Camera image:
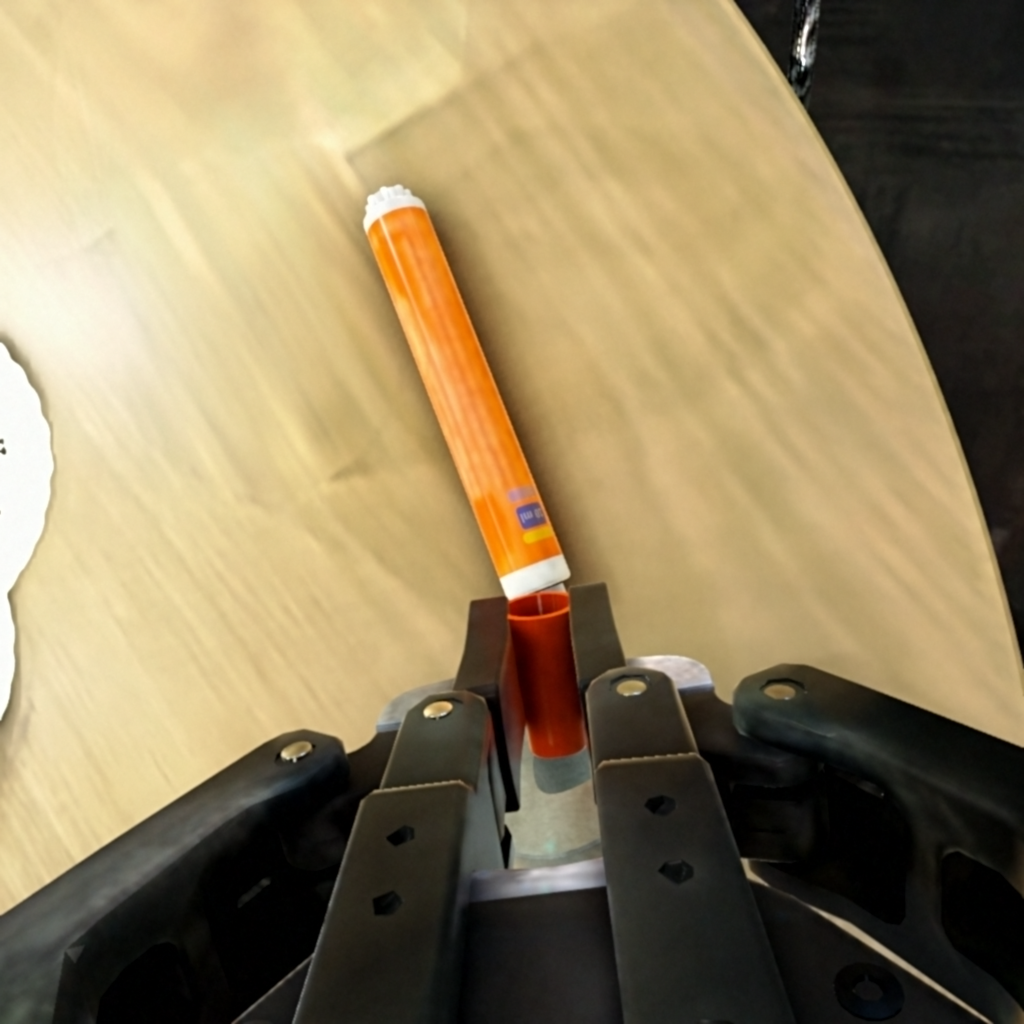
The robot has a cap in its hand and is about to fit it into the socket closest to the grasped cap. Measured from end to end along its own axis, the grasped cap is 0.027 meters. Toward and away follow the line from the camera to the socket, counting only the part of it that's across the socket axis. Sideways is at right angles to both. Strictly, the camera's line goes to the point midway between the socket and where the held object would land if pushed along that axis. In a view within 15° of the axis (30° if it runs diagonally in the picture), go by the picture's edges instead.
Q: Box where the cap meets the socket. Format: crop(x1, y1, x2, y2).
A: crop(380, 520, 720, 860)
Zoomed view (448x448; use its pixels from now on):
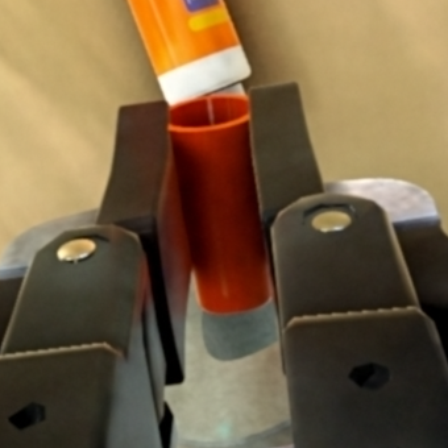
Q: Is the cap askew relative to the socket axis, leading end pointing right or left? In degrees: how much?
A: 25° left
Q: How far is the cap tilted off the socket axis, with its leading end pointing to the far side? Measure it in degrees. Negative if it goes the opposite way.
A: -11
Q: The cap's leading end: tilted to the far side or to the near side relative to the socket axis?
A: near side
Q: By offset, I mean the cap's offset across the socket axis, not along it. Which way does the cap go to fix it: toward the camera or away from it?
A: Away from the camera, 1.7 mm.
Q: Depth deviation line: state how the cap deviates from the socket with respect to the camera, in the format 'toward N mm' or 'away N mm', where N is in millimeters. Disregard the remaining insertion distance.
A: toward 1.7 mm
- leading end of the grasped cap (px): (235, 296)
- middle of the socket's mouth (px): (249, 312)
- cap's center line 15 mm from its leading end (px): (221, 196)
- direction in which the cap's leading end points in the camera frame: [0.15, 0.97, 0.20]
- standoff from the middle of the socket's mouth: 0.53 cm
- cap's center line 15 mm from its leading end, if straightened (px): (184, 225)
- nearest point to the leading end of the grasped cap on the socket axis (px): (232, 288)
